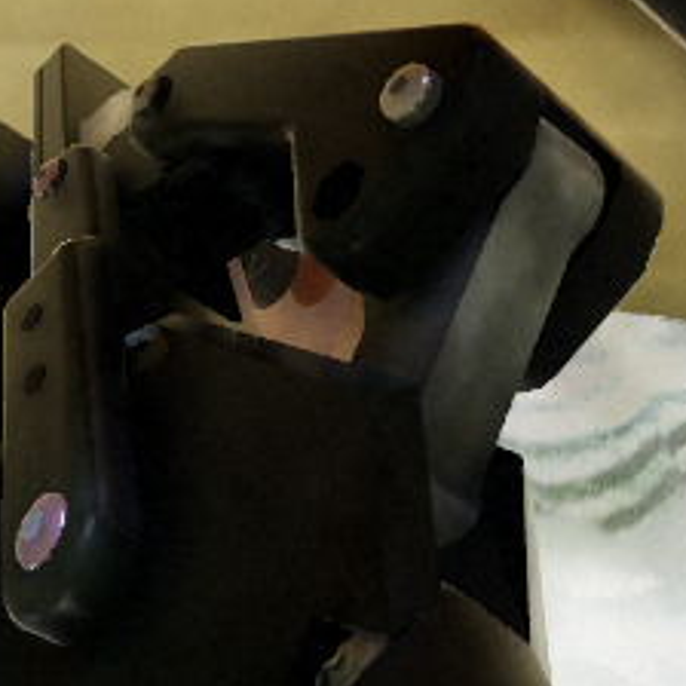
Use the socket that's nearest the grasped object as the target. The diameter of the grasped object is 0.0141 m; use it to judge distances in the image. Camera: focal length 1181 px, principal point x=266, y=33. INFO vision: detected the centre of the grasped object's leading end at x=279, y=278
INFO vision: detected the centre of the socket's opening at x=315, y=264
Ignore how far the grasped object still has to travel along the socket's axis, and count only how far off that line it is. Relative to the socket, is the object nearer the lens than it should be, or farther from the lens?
Farther
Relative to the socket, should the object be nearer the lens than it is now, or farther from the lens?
Nearer
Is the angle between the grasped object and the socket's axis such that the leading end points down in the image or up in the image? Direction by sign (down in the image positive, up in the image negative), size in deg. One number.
11
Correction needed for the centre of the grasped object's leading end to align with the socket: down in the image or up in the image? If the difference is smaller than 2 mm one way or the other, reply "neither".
up
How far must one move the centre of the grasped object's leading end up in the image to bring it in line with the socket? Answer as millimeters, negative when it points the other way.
4.4
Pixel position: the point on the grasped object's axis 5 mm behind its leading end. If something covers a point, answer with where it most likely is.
x=259, y=265
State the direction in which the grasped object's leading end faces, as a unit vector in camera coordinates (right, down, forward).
[0.73, 0.55, 0.41]
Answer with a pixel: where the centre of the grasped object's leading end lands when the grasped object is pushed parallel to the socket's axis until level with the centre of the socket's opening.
x=297, y=284
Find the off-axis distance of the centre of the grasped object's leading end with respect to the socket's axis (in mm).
5.7 mm
